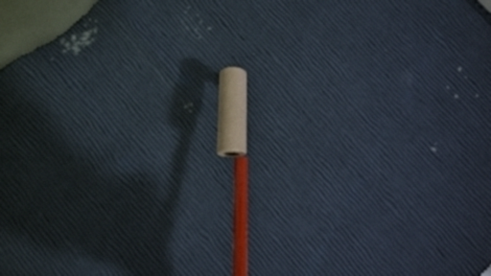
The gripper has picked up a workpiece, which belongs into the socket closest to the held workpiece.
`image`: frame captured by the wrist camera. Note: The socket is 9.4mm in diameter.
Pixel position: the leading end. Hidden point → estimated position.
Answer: (240, 158)
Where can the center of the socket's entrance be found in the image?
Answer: (231, 153)
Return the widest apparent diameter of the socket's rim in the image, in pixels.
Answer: 17 px
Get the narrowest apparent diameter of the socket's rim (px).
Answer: 4 px
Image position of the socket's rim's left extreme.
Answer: (223, 153)
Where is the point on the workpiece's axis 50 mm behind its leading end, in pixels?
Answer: (239, 254)
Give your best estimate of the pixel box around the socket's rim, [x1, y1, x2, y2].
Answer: [223, 152, 239, 155]
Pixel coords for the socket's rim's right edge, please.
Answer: (239, 154)
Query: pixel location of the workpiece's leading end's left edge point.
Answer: (234, 158)
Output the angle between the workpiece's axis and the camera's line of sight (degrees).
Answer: 78.4°
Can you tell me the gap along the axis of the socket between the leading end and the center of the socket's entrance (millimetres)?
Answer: 2.6 mm
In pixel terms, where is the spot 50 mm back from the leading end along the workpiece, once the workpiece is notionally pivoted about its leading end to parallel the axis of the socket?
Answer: (239, 254)
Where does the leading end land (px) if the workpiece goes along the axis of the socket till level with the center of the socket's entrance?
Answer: (240, 153)
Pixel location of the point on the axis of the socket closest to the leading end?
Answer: (231, 158)
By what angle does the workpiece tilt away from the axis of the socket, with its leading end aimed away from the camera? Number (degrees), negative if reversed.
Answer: -0.5
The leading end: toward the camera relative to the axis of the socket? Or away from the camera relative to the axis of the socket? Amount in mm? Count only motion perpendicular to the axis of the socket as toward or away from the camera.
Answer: Unclear from this view: somewhere between 4.0 mm toward and 7.0 mm away. I'd look again from closer, or from another side.
